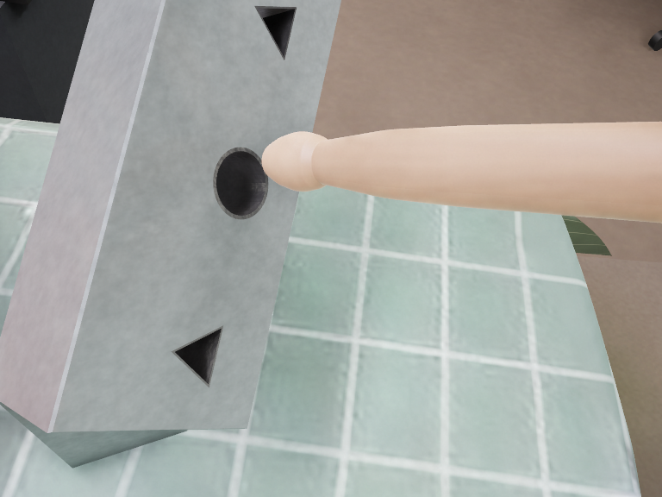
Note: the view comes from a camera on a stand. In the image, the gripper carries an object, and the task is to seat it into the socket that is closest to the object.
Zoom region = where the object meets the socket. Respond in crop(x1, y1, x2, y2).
crop(140, 0, 410, 270)
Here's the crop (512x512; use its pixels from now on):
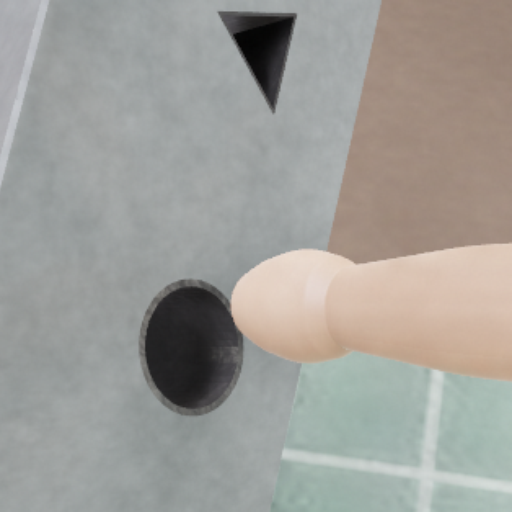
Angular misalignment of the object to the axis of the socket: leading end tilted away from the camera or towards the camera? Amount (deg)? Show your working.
If it were straight, the object would be seen about 43° from end-on
It's seen about 44° from end-on
Its tail end leans 44 - 43 = 1° away from the camera, so its leading end points towards the camera
Answer: towards, 1°
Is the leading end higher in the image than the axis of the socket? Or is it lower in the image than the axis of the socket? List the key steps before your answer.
Leading end at (247, 305), socket at (193, 348)
Gap along the axis ≈ 12.9 mm
Pushed straight in, it lands at (185, 307)
Its miss has a component of 40.9 px up in the image
Scale that way ≈ 7.05 px/mm
Offset = 40.9 / 7.05 = 5.8 mm
Answer: higher
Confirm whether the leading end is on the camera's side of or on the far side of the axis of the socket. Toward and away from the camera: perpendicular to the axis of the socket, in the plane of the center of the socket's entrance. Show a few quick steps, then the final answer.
Leading end at (247, 305), socket at (193, 348)
Gap along the axis ≈ 12.9 mm
Pushed straight in, it lands at (185, 307)
Its miss has a component of 7.0 px towards the camera
Scale that way ≈ 5.38 px/mm
Offset = 7.0 / 5.38 = 1.3 mm
Answer: camera's side
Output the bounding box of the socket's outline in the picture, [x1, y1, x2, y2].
[145, 286, 238, 408]
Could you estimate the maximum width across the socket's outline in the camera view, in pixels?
122 px
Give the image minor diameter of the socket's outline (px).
93 px
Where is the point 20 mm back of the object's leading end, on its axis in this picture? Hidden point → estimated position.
(361, 308)
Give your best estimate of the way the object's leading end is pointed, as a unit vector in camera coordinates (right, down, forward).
[-0.77, -0.12, 0.62]
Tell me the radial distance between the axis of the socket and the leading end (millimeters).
6.0 mm
